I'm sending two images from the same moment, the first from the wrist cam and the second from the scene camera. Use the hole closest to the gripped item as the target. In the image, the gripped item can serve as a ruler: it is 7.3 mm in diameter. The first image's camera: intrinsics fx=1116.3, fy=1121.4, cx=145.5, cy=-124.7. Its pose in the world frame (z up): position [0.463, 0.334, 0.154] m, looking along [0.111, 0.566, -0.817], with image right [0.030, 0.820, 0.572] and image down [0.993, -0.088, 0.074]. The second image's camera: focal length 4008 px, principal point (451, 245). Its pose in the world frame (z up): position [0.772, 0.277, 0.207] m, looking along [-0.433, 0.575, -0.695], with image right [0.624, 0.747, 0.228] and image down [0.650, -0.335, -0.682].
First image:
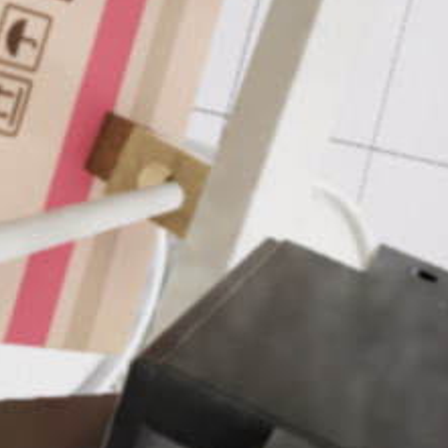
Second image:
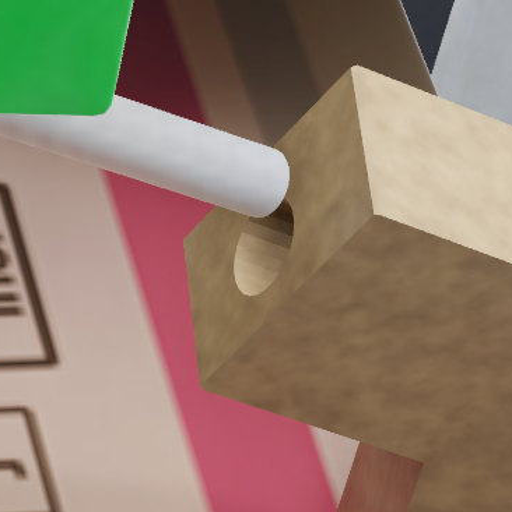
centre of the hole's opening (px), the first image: (155, 183)
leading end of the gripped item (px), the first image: (170, 195)
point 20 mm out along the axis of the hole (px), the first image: (120, 173)
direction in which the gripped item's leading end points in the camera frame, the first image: [0.41, 0.15, 0.90]
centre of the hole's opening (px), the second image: (263, 245)
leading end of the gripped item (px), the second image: (263, 183)
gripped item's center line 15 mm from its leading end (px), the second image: (156, 147)
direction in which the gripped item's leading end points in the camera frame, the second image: [0.67, 0.22, 0.70]
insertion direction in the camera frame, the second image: [0.80, 0.29, 0.53]
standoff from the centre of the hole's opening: 6 mm
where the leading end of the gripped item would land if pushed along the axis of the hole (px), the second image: (310, 200)
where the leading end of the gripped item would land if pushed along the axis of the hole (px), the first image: (180, 198)
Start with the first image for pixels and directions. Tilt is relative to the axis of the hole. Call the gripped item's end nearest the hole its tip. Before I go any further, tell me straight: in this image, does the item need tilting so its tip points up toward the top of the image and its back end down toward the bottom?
No
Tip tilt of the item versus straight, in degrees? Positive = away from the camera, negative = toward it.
+6°
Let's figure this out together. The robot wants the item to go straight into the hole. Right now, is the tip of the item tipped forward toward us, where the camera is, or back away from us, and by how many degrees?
Back away from us, 6 degrees.
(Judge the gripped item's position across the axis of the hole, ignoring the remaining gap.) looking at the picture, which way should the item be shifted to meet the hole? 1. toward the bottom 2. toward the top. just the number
2
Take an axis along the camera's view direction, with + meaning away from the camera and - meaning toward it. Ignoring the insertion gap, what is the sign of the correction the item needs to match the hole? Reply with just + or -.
+
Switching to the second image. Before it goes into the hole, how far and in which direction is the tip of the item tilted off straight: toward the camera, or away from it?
13° away from the camera
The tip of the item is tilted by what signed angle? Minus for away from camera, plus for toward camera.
-13°
